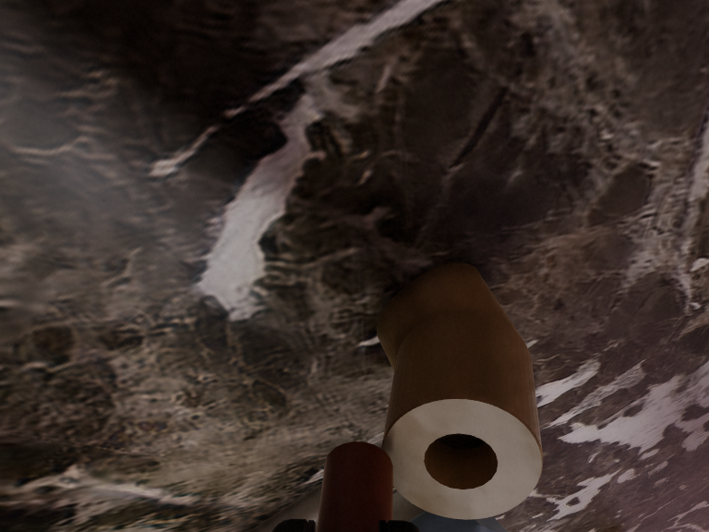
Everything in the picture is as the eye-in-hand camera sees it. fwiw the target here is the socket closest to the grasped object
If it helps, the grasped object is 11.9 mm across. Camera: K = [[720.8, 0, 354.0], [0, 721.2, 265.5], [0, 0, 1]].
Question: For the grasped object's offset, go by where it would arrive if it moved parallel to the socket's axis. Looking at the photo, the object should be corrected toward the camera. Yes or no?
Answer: Yes

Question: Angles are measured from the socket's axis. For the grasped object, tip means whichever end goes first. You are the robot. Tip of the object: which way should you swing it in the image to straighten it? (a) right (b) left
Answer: a

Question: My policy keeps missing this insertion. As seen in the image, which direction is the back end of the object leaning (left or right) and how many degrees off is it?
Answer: Right, 5.6 degrees

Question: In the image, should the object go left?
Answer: No

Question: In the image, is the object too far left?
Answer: Yes

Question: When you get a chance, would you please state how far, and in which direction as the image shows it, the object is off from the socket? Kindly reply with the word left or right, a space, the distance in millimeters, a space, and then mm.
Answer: left 18 mm
